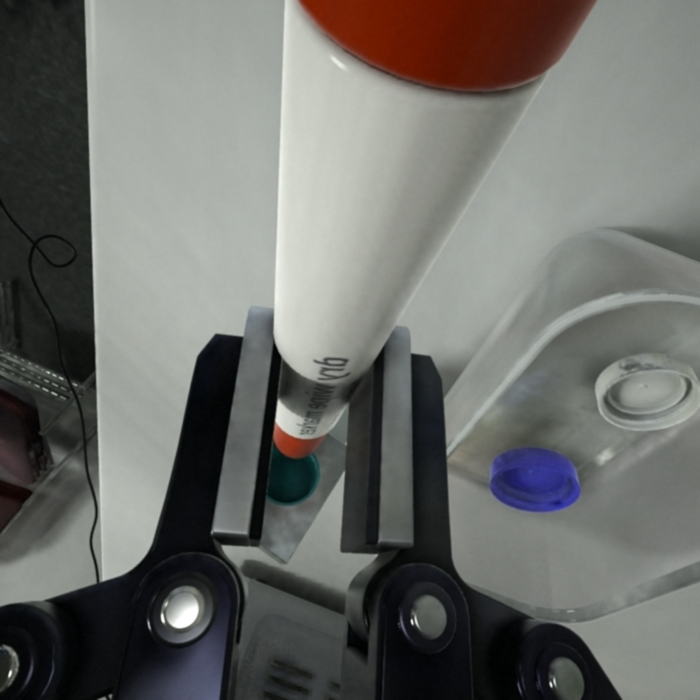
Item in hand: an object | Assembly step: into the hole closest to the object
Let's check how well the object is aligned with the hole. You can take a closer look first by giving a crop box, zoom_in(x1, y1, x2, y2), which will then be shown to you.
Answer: zoom_in(180, 330, 370, 520)
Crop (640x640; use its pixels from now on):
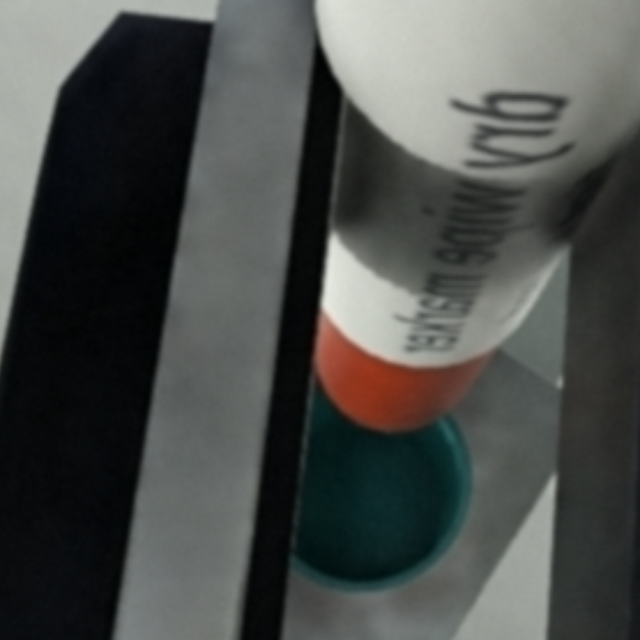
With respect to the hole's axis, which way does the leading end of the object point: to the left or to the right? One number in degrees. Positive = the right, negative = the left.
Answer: 1
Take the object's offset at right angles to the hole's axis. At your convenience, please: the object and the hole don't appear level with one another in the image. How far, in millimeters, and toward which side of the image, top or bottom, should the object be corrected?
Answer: Toward the bottom, 11.5 mm
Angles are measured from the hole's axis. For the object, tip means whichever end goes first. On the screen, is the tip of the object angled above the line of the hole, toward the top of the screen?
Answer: Yes
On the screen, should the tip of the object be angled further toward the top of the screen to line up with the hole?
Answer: No
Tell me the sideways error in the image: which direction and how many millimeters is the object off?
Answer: Right, 2.1 mm
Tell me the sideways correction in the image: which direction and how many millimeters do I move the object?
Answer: Left, 2.1 mm
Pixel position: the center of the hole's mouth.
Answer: (365, 478)
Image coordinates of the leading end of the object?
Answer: (396, 351)
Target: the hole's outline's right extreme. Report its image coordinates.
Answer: (463, 482)
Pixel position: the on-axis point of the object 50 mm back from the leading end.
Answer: (446, 188)
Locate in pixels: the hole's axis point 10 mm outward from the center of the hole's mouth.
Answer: (371, 457)
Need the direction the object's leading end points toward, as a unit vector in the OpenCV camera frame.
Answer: [-0.17, 0.39, 0.90]
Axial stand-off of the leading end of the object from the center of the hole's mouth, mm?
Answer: Can't tell exactly from nearly end-on: about 0 to 10 mm. A side view would settle it.
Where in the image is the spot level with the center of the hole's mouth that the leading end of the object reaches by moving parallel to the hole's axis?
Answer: (394, 360)
